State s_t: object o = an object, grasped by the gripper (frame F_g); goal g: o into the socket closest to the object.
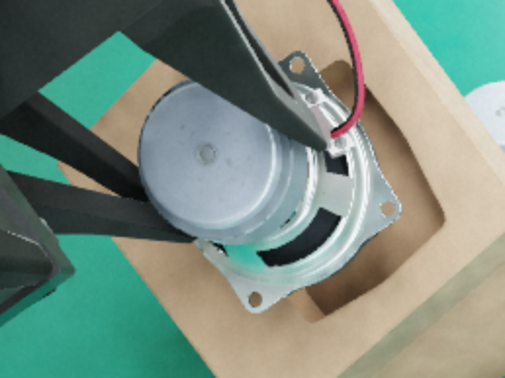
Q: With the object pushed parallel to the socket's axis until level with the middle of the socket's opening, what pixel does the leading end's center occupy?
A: x=316, y=194

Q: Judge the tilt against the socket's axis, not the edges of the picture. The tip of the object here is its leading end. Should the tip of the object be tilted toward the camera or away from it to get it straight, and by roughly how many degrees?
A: Toward the camera, 3.8°

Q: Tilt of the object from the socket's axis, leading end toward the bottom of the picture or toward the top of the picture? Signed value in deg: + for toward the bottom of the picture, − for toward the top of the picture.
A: +5.9

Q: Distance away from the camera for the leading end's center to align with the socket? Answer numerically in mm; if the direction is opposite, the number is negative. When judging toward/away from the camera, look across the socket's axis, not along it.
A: -3

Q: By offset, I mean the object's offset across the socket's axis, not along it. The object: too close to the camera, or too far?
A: Too far

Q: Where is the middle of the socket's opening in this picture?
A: x=326, y=194

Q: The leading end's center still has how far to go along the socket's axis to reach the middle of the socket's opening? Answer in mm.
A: 17 mm

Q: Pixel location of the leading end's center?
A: x=282, y=186
